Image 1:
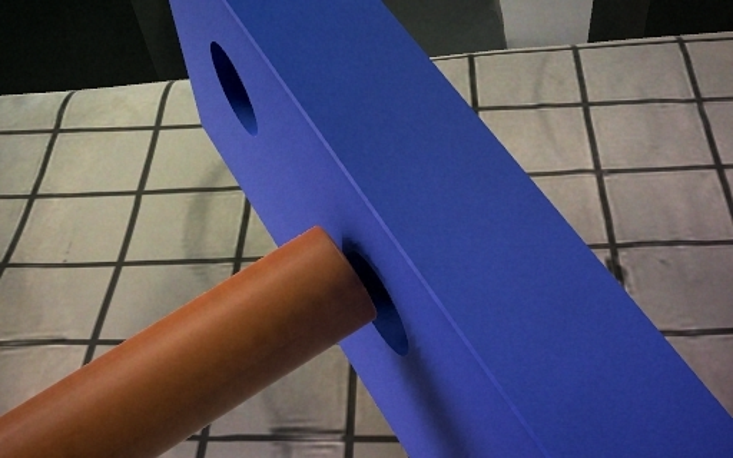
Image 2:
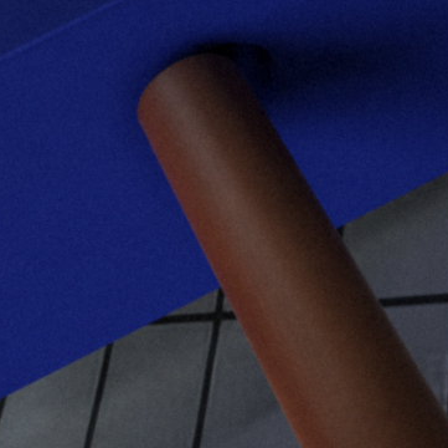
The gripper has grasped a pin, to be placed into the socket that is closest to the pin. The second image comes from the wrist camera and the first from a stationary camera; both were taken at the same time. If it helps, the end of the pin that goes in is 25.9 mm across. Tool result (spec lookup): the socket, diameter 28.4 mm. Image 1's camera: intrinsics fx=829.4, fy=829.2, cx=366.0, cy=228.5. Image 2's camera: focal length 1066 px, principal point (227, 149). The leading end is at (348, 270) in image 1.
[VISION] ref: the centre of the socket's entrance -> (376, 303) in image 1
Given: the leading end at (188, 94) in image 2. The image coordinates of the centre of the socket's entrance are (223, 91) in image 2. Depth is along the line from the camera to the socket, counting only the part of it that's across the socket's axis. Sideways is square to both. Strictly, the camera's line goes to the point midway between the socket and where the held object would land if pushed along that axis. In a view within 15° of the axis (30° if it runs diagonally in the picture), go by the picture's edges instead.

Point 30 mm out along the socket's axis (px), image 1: (264, 364)
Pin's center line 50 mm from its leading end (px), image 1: (160, 387)
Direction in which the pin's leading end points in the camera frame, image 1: [0.84, -0.52, 0.16]
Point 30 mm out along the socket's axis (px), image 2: (271, 175)
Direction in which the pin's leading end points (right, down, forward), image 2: [-0.40, -0.71, 0.58]
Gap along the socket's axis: 3.0 mm
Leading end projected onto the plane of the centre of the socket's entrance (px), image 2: (184, 86)
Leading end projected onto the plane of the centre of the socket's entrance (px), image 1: (359, 264)
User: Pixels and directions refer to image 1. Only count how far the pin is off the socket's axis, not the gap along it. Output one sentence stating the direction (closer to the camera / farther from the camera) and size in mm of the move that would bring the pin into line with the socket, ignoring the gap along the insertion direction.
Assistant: Move it 3.5 mm farther from the camera.
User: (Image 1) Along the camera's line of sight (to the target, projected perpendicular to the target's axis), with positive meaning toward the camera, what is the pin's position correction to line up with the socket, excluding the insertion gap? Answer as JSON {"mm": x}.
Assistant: {"mm": -3.5}
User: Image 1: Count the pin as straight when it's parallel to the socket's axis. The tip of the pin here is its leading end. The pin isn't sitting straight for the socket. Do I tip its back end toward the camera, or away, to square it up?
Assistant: Toward
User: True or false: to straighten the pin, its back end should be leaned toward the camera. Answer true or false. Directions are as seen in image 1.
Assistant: true
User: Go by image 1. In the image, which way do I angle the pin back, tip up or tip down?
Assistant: Tip down
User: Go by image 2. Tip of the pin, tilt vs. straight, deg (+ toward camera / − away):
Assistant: 8°
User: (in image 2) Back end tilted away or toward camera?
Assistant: away
